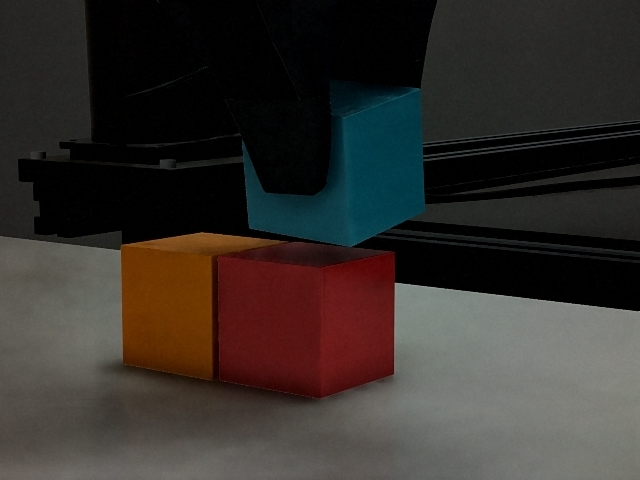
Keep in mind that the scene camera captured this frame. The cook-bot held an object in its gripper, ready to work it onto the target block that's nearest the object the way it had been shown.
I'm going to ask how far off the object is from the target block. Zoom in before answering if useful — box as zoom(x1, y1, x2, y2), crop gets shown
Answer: zoom(130, 0, 500, 370)
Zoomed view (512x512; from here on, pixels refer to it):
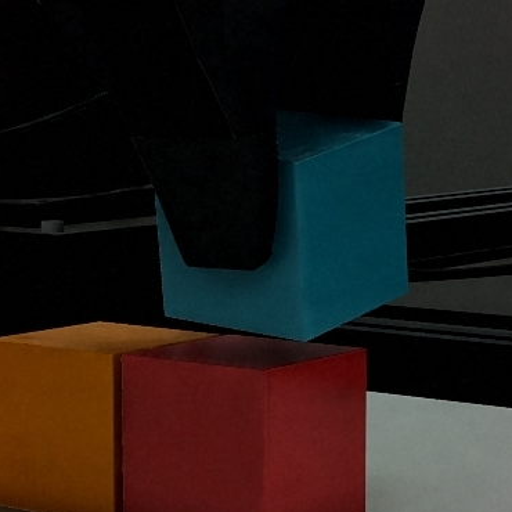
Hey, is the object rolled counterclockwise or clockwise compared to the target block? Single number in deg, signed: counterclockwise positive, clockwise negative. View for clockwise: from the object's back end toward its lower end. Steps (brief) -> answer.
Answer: Across its lower end, its midline runs from [218, 294] to [359, 317]
Matched to the target block, that would run from [217, 294] to [360, 316]
So it's rolled about 1° clockwise
Final answer: -1
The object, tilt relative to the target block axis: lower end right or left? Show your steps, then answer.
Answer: Lower end at [286, 305]
30 mm back along its center line: [279, 176]
If it were straight, that would be at [286, 172]
The difference has a component of 7.5 px left
At about 4.48 px/mm, that's 7.5 / 4.48 = 1.7 mm
Its back end leans asin(1.7 / 30) = 3° that way, so its lower end points right
Final answer: right
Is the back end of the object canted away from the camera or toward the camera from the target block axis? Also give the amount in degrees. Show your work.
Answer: If it were straight, the object would be seen about 83° from end-on
It's seen about 73° from end-on
Its back end leans 83 - 73 = 10° toward the camera, so its lower end points away from the camera
Final answer: 10° toward
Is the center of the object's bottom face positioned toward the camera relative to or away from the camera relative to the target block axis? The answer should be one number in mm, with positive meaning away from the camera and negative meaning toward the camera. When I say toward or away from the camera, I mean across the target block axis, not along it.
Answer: +1.8
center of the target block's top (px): [245, 350]
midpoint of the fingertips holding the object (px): [294, 243]
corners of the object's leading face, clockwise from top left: [162, 317], [270, 271], [409, 293], [305, 342]
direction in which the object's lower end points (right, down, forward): [0.06, 0.95, 0.30]
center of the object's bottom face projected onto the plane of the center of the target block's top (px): [287, 349]
